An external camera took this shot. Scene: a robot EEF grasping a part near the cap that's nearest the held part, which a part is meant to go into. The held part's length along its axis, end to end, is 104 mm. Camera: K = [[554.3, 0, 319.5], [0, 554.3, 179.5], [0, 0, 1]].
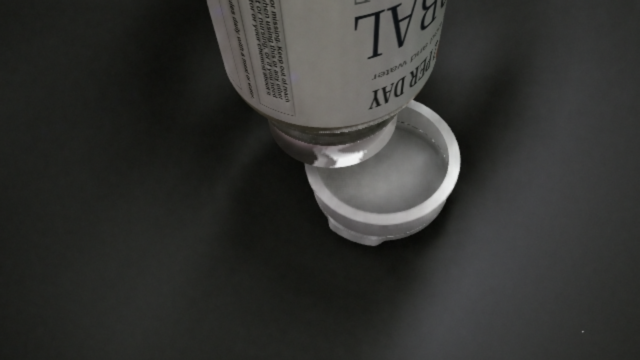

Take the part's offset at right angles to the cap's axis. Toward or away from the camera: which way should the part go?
Toward the camera
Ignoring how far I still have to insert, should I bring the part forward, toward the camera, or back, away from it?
I should bring it forward.
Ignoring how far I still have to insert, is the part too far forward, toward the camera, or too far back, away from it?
It's too far back.
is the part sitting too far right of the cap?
no
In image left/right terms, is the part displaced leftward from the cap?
Yes
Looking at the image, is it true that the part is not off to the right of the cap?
Yes
